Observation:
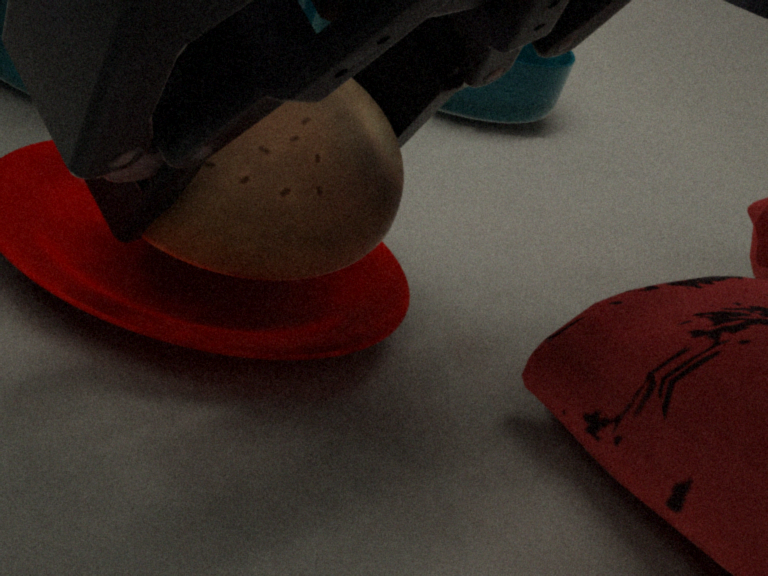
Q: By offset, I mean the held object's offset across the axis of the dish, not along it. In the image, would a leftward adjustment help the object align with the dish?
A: Yes
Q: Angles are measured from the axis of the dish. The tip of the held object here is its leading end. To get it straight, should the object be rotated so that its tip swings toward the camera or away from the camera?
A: Toward the camera
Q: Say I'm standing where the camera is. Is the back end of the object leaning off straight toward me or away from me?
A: Toward
